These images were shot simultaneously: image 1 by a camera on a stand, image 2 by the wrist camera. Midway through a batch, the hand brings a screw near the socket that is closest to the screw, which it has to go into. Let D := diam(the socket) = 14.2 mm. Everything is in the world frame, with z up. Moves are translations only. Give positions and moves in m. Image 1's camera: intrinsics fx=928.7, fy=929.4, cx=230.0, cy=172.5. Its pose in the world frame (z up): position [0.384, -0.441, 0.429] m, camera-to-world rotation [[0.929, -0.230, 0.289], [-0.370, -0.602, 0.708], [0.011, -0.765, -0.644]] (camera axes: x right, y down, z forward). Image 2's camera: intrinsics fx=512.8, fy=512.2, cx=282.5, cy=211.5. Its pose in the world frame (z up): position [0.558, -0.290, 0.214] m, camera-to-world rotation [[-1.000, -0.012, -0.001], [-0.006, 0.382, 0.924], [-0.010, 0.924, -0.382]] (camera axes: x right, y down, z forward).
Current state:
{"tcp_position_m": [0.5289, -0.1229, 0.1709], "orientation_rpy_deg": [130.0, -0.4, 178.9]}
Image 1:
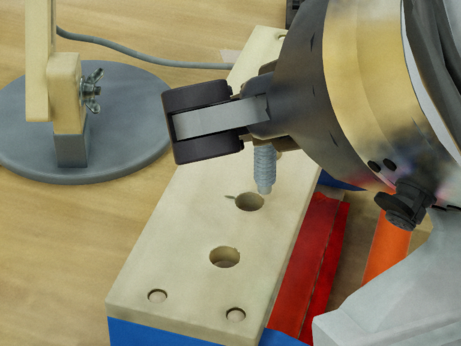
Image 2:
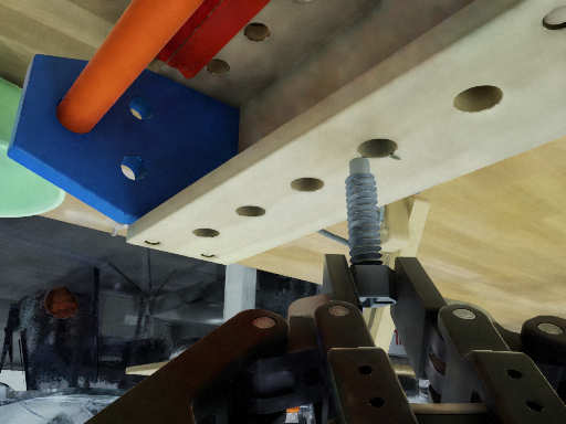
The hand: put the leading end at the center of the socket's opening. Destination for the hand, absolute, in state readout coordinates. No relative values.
[0.5217, -0.1213, 0.1648]
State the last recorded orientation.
[130.0, -0.4, 178.9]
